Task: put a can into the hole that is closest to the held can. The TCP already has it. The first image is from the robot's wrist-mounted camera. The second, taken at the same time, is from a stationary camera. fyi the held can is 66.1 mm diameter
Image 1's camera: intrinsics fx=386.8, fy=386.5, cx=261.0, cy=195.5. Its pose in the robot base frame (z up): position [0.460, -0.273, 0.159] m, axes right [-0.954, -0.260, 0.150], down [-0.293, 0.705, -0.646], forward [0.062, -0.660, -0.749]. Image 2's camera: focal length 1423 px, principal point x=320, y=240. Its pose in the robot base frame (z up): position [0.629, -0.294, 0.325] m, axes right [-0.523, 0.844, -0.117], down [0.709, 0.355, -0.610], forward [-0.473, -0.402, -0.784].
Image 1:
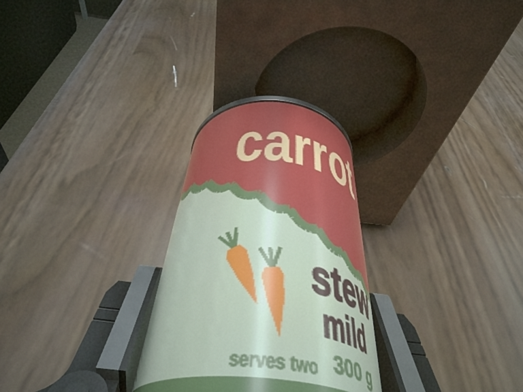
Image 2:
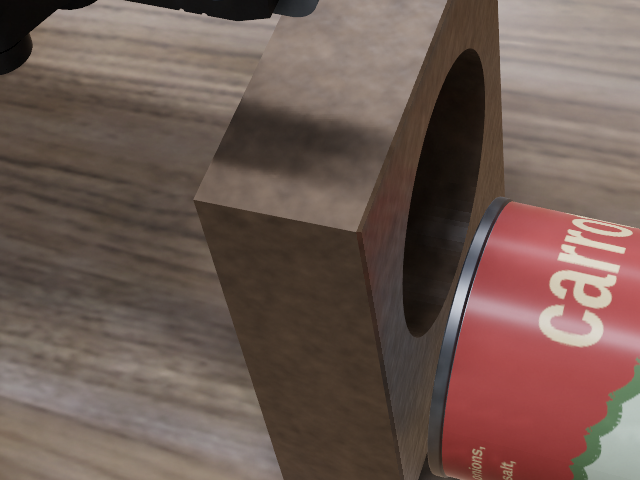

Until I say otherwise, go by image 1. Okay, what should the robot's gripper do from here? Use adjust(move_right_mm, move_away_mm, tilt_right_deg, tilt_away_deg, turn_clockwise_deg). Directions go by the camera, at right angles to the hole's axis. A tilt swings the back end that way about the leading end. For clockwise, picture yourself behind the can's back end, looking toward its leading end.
adjust(27.2, -15.9, 1, -1, 0)
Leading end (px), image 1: x=271, y=161
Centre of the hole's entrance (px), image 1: x=336, y=110
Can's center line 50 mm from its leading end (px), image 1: x=264, y=267
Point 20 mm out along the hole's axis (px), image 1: x=341, y=143
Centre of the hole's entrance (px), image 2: x=446, y=194
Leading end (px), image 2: x=468, y=335
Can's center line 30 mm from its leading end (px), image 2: x=596, y=366
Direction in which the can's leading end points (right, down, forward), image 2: [-0.94, -0.22, 0.27]
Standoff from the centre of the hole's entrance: 10.5 mm
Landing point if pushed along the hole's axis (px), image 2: x=425, y=325
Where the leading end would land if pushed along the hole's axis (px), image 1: x=272, y=144
